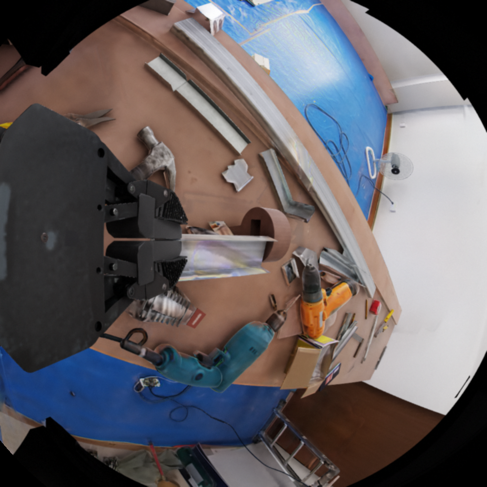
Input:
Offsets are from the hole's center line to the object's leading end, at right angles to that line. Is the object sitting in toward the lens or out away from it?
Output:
in
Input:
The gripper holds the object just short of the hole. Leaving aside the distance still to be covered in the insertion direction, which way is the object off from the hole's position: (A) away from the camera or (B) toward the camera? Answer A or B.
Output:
B
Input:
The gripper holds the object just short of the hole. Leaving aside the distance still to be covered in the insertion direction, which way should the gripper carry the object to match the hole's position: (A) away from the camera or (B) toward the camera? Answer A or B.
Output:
A
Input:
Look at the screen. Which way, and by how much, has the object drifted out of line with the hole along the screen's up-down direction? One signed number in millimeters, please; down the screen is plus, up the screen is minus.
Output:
+26.3 mm
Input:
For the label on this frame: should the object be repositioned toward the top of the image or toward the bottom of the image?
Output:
Top
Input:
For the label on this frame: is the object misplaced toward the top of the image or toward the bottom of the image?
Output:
Bottom
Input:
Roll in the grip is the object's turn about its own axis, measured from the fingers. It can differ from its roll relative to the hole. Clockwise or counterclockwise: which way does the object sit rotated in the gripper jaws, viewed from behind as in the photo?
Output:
Clockwise
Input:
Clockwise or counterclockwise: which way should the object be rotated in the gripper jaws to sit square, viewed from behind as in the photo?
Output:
Counterclockwise
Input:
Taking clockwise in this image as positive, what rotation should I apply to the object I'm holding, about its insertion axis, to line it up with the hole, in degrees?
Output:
-12.2°
